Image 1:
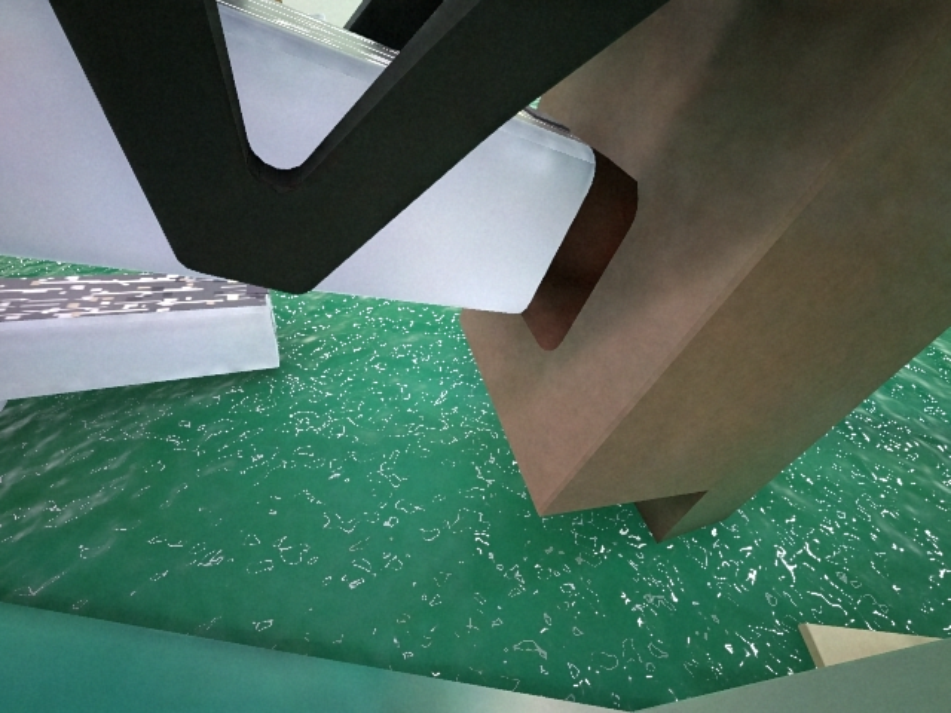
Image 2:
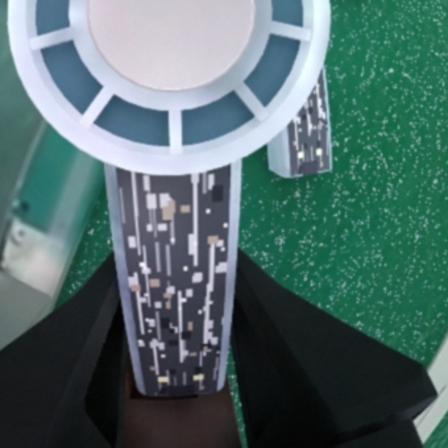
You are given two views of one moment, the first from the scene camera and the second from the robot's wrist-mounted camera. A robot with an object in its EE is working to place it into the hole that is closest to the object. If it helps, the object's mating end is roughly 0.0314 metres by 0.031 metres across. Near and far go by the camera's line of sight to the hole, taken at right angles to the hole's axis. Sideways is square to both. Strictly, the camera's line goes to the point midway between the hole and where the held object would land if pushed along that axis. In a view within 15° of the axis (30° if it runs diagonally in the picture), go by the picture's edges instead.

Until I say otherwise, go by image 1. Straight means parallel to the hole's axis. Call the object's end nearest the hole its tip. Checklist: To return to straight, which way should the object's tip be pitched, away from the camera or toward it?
The tip should be pitched 2° toward the camera.

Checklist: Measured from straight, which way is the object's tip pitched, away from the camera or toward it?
The tip is pitched 2° away from the camera.

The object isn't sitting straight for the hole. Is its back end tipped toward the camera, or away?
Toward

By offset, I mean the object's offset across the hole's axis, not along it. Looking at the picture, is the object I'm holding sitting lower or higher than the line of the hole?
higher

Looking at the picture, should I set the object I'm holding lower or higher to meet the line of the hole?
lower

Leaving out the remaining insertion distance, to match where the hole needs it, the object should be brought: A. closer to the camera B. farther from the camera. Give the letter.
A

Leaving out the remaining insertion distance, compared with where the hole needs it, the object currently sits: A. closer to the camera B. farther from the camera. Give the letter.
B

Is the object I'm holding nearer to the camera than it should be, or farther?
It's farther than it should be.
